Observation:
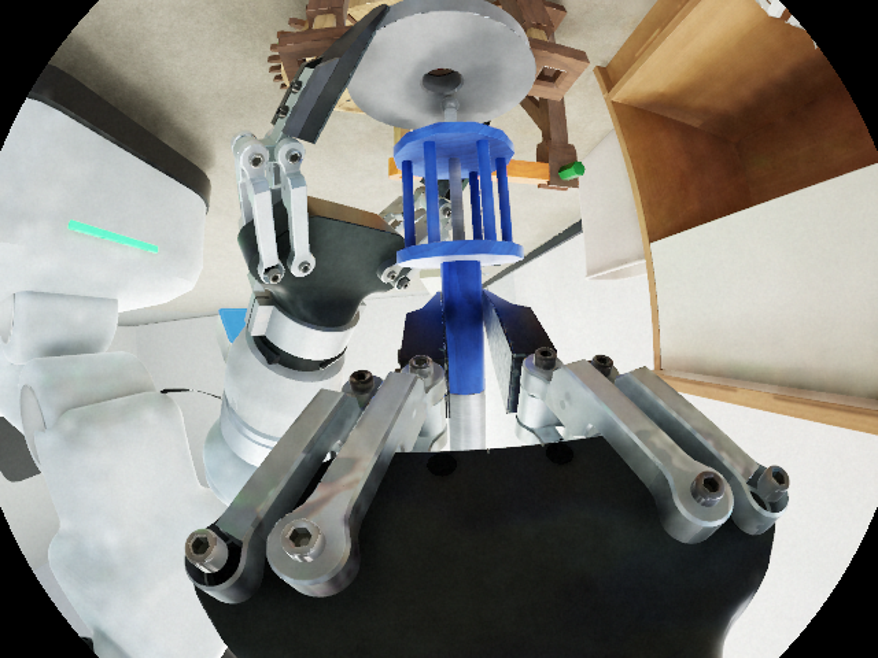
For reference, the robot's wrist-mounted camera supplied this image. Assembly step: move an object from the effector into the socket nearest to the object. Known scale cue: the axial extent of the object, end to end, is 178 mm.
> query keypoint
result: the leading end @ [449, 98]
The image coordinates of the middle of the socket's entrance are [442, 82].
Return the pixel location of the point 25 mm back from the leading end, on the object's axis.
[452, 145]

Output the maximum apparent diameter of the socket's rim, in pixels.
41

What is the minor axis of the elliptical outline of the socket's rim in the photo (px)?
25

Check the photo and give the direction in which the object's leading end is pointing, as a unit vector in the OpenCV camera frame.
[-0.05, -0.99, -0.11]

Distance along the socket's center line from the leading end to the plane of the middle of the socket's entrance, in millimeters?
2.1 mm

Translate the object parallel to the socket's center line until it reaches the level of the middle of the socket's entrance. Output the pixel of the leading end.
[448, 95]

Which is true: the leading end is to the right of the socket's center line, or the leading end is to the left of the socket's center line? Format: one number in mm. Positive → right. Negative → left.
2.2

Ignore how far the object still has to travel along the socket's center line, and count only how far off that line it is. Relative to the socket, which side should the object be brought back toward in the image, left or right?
Left

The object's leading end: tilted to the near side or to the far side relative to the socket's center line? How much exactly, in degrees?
5.8° to the near side

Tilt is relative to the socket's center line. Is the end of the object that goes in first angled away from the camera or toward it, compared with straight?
toward

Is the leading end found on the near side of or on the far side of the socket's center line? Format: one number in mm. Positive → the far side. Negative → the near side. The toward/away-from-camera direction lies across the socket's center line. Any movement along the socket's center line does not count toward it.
9.4
